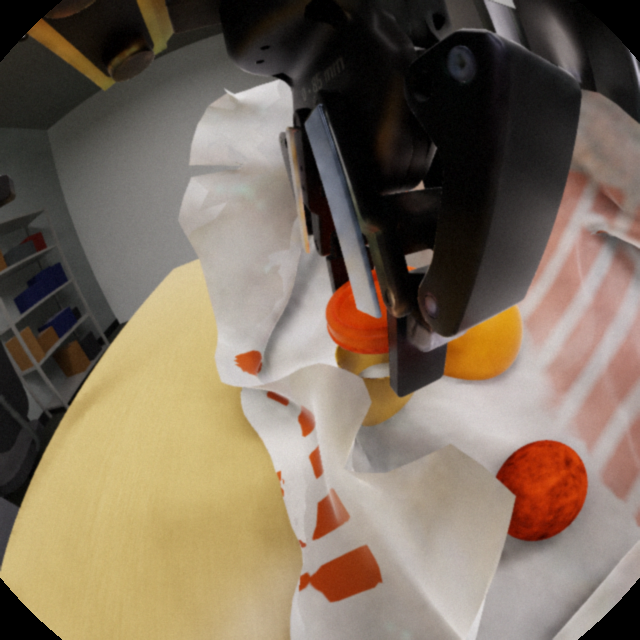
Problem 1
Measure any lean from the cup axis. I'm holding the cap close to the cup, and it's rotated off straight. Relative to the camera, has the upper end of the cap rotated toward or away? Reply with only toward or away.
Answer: toward

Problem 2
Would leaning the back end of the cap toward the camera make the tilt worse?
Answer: Yes

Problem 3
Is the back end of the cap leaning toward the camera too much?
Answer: Yes

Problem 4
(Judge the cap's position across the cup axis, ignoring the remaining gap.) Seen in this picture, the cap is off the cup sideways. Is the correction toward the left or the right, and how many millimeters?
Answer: Toward the left, 4.9 mm

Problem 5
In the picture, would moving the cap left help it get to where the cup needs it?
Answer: Yes

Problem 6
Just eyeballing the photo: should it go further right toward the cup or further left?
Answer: It should go further left.

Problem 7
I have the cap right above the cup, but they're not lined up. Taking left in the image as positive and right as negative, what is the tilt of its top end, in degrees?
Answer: 6°

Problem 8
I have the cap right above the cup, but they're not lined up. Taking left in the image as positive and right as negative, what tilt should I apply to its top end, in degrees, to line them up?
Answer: -6°

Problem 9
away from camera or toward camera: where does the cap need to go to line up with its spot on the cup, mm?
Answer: away from camera, 5.0 mm
